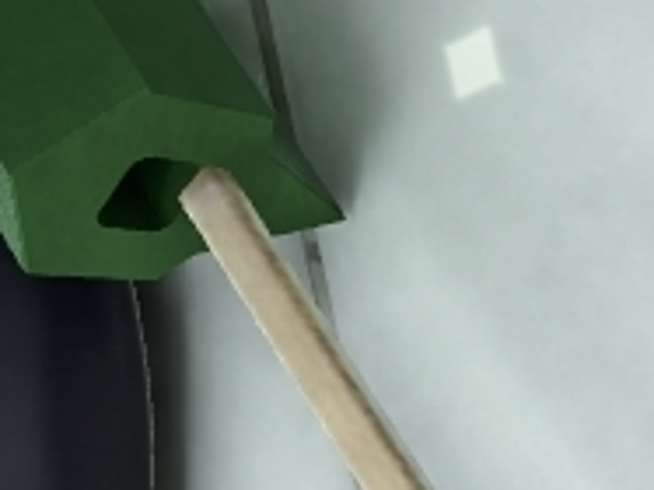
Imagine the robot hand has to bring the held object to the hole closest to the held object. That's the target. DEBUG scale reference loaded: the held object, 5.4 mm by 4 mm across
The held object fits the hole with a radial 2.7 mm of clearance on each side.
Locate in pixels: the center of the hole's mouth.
(152, 195)
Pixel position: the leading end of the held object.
(205, 186)
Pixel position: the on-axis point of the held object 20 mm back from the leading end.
(298, 332)
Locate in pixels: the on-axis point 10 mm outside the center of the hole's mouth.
(196, 266)
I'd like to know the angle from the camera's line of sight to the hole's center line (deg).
54.2
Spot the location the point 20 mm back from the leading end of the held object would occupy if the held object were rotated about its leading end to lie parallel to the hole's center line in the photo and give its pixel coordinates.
(299, 332)
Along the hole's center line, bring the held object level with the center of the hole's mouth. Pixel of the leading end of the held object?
(185, 155)
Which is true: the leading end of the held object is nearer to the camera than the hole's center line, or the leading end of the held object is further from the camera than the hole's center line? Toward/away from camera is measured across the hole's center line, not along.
Nearer
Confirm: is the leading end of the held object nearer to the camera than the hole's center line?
Yes
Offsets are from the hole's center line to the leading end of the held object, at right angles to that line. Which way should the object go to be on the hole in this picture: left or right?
left
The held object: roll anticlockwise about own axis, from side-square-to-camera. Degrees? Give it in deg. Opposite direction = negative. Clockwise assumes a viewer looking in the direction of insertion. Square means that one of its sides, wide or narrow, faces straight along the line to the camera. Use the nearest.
32.4
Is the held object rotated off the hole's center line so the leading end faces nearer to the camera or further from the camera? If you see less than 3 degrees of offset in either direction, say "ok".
ok
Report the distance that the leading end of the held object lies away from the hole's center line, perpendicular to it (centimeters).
0.63
